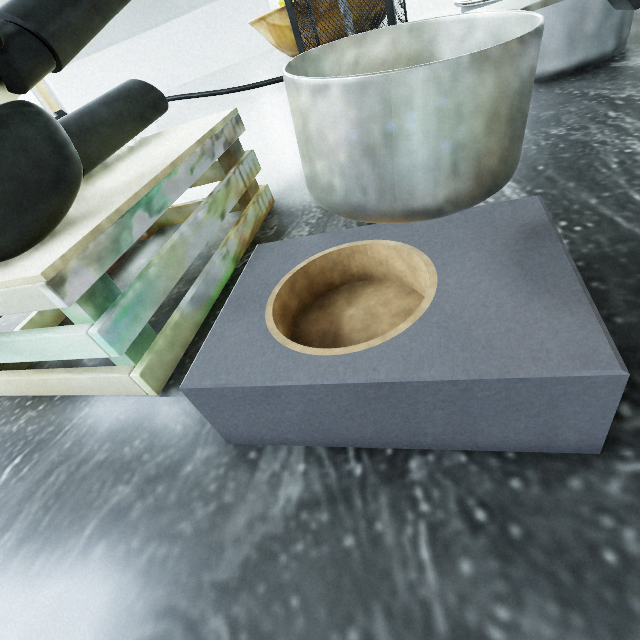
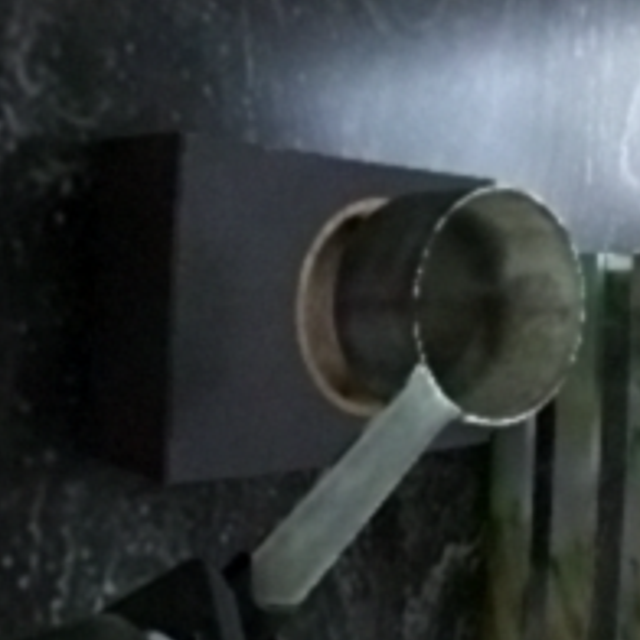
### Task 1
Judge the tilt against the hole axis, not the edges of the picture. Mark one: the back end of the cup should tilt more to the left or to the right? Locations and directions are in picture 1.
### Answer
left

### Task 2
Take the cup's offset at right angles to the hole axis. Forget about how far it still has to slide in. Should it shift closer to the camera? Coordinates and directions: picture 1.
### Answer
No

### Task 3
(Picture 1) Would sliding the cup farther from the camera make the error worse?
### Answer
No

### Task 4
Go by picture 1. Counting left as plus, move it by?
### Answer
20.1 mm

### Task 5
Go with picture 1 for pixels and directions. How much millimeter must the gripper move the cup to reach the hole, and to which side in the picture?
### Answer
20.1 mm to the left

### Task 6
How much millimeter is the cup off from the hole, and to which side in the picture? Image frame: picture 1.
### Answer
20.1 mm to the right

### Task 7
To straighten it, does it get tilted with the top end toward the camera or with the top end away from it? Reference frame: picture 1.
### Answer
Top away

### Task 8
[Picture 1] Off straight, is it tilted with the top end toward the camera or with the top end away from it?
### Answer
Top toward
